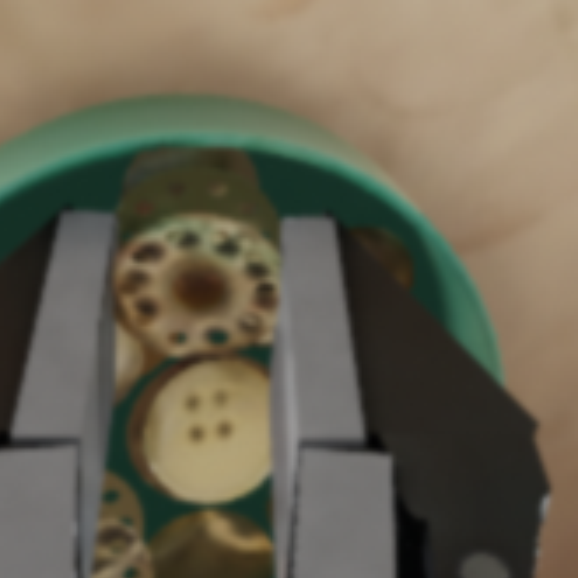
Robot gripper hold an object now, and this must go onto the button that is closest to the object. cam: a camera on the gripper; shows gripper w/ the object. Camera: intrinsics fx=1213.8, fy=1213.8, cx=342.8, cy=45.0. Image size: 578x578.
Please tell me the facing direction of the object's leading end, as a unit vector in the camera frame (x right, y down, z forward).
[-0.08, -0.44, 0.89]
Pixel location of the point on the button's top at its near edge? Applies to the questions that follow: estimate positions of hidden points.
[169, 136]
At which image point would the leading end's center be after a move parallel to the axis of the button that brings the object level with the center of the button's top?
[188, 212]
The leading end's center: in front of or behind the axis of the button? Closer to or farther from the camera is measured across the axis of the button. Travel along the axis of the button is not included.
behind
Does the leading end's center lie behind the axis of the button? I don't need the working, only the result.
yes
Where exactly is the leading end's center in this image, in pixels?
[196, 236]
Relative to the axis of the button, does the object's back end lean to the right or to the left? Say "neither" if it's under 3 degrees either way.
left
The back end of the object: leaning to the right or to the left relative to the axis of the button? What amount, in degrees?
left, 13 degrees
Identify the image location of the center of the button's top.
[191, 198]
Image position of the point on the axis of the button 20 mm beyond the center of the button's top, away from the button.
[215, 262]
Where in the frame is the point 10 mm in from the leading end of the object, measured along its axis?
[194, 286]
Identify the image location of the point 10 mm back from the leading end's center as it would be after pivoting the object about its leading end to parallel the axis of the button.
[208, 269]
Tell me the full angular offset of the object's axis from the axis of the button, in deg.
15 degrees
